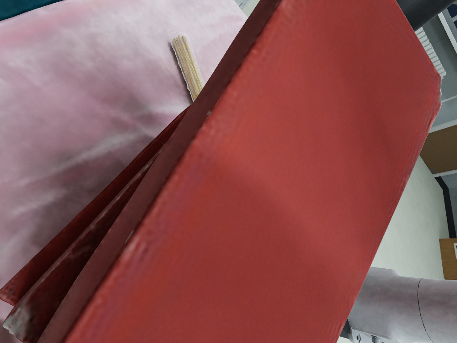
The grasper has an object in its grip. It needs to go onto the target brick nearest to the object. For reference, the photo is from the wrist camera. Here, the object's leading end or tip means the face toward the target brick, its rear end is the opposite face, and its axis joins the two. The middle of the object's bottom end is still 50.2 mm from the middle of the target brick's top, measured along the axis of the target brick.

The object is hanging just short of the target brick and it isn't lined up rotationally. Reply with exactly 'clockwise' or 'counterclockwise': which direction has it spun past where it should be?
counterclockwise
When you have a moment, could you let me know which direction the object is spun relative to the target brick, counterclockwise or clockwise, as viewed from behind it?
Counterclockwise
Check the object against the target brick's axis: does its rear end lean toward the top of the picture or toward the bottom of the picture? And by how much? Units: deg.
17.4° down
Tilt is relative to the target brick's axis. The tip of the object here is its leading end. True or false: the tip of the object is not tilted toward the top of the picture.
False
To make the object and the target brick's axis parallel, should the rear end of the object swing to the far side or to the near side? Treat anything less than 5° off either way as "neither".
far side
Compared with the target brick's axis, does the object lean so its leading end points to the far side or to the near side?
far side
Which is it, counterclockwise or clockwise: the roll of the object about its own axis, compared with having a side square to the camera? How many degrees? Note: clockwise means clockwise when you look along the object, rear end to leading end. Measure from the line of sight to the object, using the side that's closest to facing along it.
11.1° clockwise
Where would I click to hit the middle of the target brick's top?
[206, 206]
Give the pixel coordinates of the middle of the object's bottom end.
[244, 195]
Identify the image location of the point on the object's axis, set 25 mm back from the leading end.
[265, 203]
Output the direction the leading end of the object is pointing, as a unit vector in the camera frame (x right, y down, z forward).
[-0.42, -0.08, 0.91]
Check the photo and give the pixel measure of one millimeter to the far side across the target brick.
1.0
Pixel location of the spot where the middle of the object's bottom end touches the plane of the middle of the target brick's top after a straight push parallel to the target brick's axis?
[205, 206]
